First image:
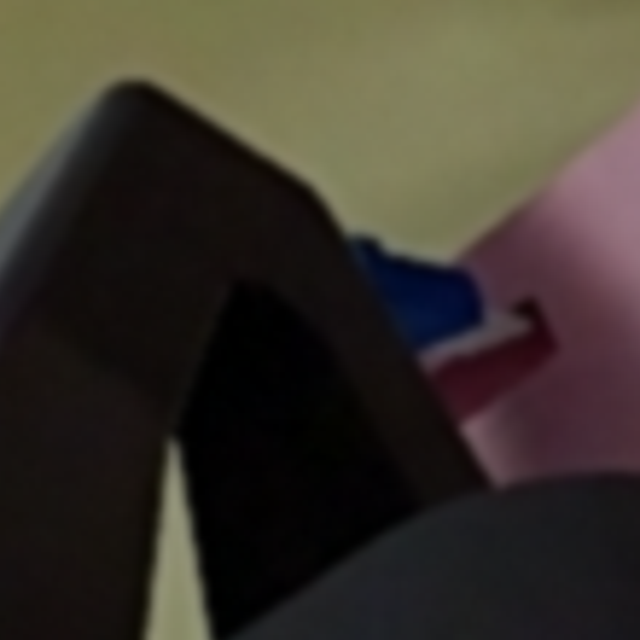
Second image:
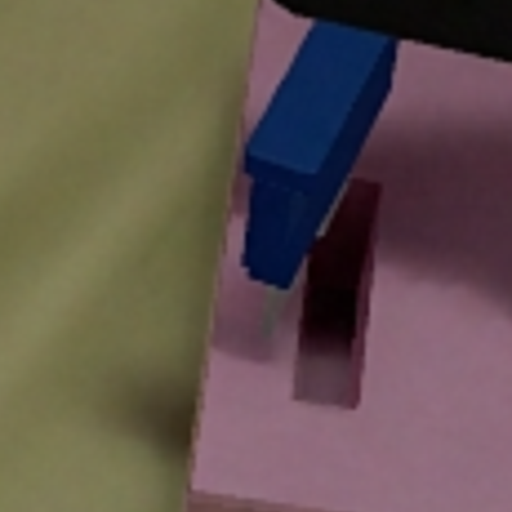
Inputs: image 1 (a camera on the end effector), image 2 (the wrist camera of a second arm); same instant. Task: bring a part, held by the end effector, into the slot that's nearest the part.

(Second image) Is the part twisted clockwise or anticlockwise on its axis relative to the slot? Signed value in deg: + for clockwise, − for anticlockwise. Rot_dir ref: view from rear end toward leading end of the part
15
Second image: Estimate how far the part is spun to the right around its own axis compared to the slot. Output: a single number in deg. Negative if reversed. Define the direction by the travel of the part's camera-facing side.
-15
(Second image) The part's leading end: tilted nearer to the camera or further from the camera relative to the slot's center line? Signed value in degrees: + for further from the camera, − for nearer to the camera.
0
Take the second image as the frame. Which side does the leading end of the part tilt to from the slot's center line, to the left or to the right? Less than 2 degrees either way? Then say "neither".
neither
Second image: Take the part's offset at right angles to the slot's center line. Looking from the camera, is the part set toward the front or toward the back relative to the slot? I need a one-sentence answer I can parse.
It is set toward the back.
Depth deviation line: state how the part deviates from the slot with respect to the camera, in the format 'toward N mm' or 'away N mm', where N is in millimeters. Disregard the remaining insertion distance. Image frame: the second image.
away 1.7 mm
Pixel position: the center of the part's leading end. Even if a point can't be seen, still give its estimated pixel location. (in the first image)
(438, 362)
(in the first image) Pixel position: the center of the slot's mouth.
(432, 410)
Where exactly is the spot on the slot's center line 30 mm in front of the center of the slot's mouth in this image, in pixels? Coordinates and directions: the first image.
(76, 357)
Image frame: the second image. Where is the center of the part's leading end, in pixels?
(304, 259)
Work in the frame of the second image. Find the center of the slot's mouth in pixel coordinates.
(338, 288)
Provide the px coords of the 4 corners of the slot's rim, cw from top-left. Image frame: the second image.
(318, 173), (382, 182), (358, 410), (290, 400)
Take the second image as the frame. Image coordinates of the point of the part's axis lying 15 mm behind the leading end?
(330, 93)
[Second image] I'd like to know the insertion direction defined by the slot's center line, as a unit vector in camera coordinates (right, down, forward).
[0.00, 0.61, 0.79]
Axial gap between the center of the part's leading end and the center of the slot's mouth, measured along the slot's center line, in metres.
0.0001 m
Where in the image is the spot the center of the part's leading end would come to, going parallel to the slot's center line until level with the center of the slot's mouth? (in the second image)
(304, 261)
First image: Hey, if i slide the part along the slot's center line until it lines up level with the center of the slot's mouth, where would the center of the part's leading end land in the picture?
(439, 362)
